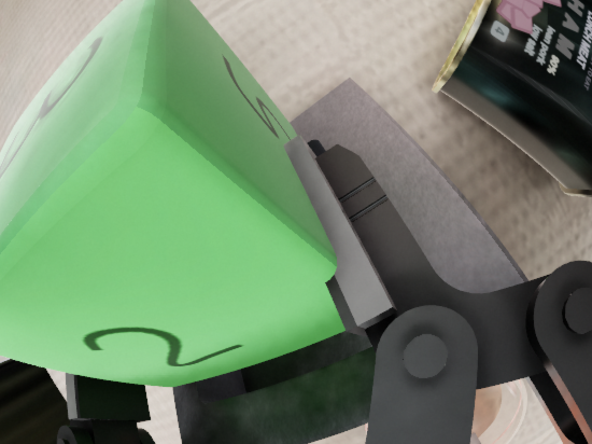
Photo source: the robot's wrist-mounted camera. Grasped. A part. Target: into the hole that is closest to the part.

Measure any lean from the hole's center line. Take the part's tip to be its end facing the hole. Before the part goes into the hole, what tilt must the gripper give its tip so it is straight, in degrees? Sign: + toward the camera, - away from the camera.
+5°
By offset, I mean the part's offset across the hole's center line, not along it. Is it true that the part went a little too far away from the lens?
Yes
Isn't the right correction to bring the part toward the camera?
Yes
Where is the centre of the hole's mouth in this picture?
(261, 267)
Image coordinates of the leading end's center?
(232, 253)
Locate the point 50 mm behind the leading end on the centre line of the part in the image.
(98, 171)
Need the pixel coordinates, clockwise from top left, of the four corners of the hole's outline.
(177, 235), (313, 131), (424, 317), (201, 414)
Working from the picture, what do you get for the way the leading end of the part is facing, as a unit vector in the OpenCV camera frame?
[0.51, 0.48, 0.71]
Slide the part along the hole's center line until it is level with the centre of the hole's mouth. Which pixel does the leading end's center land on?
(252, 263)
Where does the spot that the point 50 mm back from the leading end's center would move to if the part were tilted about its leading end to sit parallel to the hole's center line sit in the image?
(93, 170)
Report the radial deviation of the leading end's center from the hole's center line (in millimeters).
4 mm
